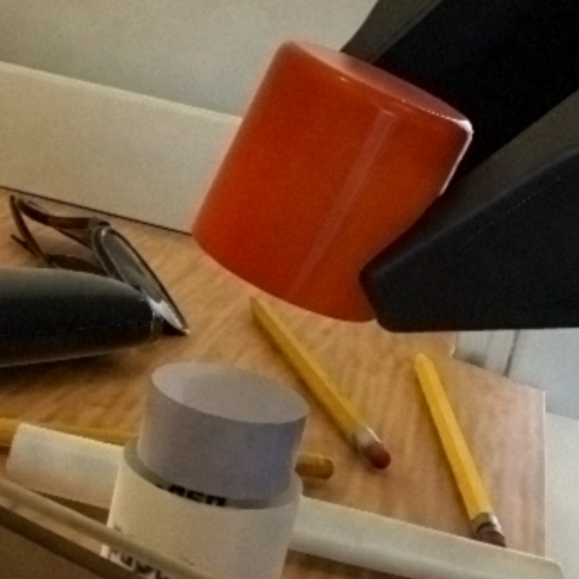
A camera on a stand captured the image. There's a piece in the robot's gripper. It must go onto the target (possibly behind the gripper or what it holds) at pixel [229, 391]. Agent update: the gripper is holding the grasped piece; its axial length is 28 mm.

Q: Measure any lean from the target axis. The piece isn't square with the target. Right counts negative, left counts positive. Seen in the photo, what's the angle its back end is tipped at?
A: -13°
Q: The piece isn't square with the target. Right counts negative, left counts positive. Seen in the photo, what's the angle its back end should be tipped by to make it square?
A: 13°
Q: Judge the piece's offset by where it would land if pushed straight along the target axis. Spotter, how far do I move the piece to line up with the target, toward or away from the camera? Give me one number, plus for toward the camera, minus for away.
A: -2.8 mm
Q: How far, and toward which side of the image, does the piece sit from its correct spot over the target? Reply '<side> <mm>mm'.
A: right 3.5mm
